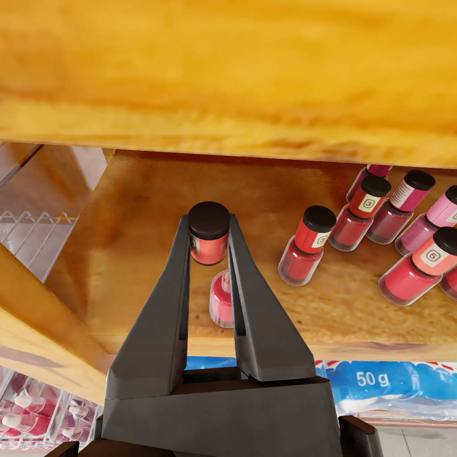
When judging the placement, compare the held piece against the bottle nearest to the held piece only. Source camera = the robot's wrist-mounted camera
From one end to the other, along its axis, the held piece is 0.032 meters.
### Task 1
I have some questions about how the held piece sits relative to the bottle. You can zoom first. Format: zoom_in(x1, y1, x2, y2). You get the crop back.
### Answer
zoom_in(150, 170, 290, 310)
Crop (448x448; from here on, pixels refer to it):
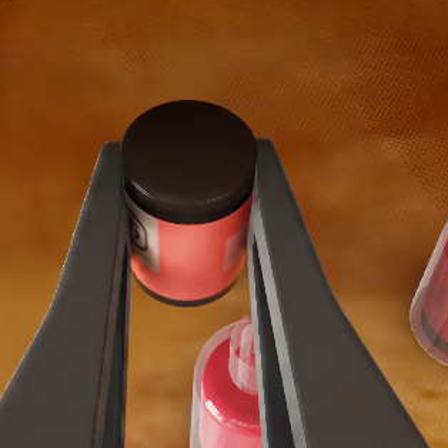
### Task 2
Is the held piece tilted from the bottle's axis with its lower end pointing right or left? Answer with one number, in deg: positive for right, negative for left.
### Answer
-1
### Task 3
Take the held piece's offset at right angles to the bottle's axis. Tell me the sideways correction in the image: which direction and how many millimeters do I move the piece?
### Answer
Right, 15.6 mm
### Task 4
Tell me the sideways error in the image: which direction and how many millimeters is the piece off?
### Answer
Left, 15.6 mm
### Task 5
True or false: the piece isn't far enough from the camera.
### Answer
False
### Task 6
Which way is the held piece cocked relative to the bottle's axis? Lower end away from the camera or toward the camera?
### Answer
Away
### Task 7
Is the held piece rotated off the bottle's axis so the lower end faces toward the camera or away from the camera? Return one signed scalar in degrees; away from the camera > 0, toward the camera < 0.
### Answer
+3
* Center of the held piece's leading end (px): (187, 256)
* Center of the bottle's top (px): (263, 339)
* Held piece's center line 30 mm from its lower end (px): (189, 154)
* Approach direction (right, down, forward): [-0.05, 0.65, 0.75]
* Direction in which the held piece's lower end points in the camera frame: [-0.08, 0.61, 0.79]
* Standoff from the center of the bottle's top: 18.6 mm
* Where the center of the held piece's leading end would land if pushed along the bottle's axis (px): (187, 309)
